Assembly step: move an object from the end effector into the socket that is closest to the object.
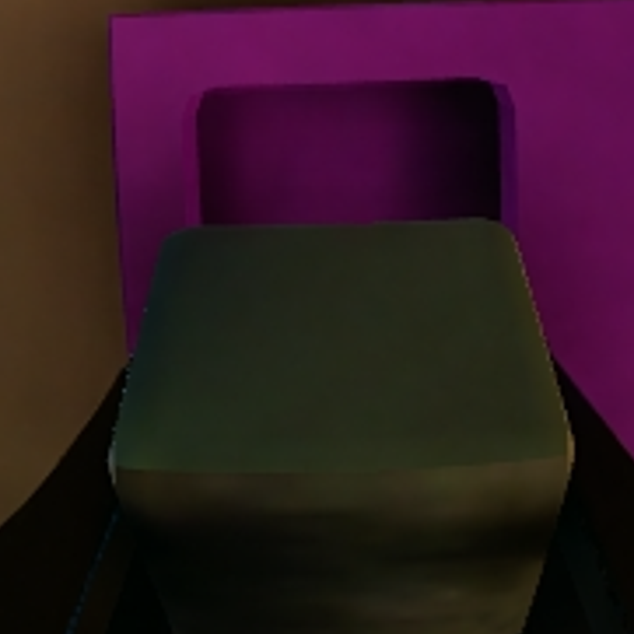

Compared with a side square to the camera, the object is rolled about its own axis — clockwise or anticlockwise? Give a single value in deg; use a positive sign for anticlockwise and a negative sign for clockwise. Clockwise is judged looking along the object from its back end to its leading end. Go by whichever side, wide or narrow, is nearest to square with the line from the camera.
1
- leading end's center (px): (340, 338)
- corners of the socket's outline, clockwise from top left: (179, 87), (514, 75), (516, 390), (199, 402)
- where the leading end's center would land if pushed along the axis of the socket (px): (340, 313)

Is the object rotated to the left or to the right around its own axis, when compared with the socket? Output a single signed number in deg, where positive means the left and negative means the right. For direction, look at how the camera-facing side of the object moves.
0

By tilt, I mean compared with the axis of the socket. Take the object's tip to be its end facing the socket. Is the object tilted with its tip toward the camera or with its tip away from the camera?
It's tilted 26° with its tip toward the camera.

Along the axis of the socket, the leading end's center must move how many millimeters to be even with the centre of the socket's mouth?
Can't tell exactly when looking along the axis: about 7 to 20 mm. A side view would help.

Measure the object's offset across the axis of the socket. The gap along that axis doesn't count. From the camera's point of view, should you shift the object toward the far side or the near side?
The near side

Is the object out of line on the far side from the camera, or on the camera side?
On the far side from the camera, 9 mm.

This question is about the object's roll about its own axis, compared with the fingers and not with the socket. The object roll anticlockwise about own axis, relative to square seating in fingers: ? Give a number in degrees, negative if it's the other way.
1

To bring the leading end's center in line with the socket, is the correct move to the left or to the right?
right
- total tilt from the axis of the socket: 26°
